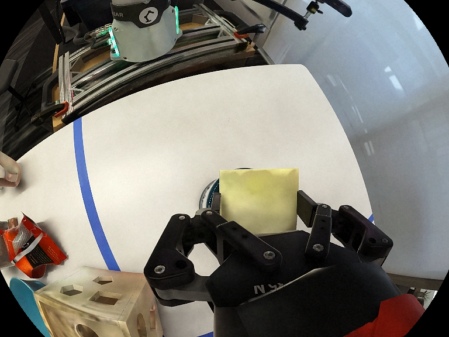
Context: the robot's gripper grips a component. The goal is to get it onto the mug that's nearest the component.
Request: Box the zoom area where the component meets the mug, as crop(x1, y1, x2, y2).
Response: crop(170, 130, 320, 280)
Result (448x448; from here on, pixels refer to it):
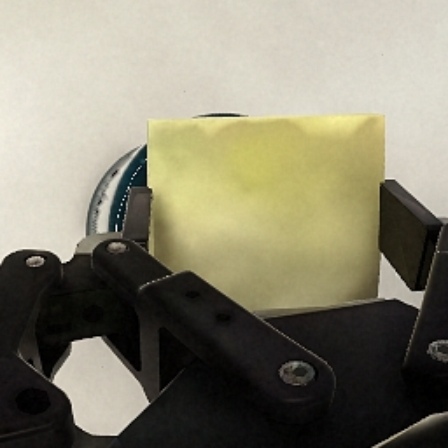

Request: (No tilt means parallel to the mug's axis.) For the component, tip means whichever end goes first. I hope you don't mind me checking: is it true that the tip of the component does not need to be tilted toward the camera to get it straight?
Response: No

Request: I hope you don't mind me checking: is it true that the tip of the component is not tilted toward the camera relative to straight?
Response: Yes

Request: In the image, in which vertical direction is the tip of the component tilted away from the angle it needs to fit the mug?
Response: Up

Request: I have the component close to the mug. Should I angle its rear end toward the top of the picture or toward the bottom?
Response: Top

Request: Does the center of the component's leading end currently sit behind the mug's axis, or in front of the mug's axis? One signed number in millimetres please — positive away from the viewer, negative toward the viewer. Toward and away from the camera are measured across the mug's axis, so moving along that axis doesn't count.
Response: 0
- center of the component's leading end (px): (262, 231)
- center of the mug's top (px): (233, 231)
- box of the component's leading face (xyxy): [147, 113, 371, 340]
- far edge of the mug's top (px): (337, 232)
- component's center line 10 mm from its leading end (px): (267, 237)
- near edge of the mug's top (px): (112, 226)
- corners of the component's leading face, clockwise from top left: (147, 114), (371, 113), (361, 331), (148, 340)
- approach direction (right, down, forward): [-0.20, 0.21, 0.96]
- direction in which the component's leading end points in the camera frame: [0.03, 0.02, 1.00]
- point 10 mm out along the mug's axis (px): (242, 231)
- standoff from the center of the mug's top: 29 mm
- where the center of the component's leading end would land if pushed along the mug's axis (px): (234, 231)
